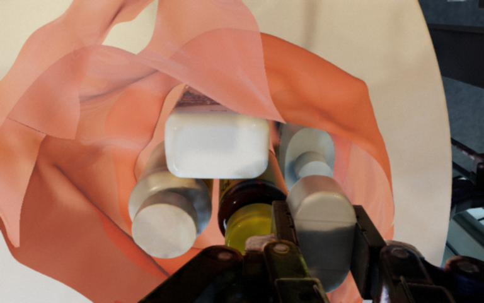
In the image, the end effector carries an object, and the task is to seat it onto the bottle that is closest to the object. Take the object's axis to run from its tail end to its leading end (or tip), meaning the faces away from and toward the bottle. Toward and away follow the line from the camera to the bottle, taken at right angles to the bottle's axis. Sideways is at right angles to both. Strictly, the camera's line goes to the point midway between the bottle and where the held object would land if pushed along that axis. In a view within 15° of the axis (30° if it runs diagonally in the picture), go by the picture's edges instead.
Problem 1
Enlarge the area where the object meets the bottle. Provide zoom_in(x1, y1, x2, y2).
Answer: zoom_in(260, 140, 420, 300)
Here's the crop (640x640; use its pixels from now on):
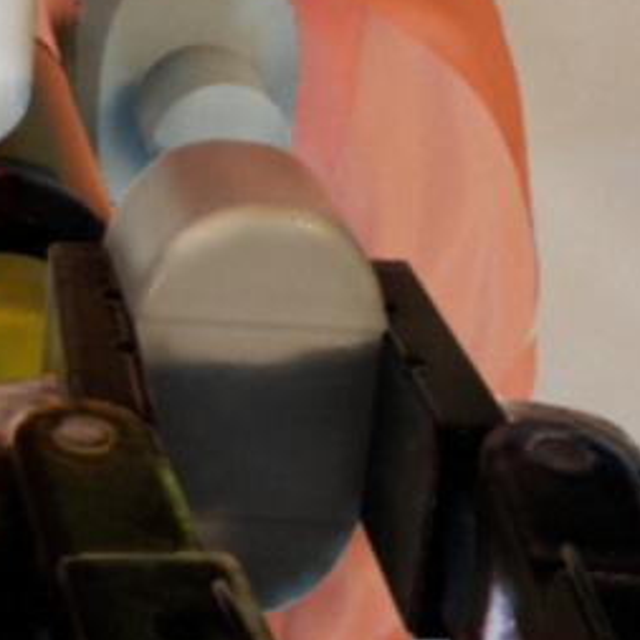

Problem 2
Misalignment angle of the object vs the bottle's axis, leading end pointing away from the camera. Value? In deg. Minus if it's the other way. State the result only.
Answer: +7

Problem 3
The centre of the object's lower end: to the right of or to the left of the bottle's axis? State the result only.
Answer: left

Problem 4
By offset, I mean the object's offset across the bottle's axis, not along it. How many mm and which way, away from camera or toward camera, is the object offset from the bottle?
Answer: 2 mm away from the camera.

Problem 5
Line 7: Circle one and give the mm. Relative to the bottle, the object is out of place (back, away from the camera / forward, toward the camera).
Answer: Back, away from the camera, 2 mm

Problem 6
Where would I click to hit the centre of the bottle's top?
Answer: (220, 147)

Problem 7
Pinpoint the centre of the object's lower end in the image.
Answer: (212, 331)

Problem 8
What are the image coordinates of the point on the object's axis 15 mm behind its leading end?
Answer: (237, 396)

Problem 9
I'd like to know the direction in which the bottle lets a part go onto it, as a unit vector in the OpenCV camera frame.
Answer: [-0.04, -0.37, 0.93]

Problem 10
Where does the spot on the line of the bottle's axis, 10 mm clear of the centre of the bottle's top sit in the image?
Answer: (237, 181)

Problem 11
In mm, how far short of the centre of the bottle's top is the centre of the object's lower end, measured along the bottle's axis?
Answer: 34 mm

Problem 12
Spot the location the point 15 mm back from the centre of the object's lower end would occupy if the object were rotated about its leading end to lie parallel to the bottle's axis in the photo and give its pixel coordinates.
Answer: (243, 410)

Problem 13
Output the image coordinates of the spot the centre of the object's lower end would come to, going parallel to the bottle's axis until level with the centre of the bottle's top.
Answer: (158, 189)
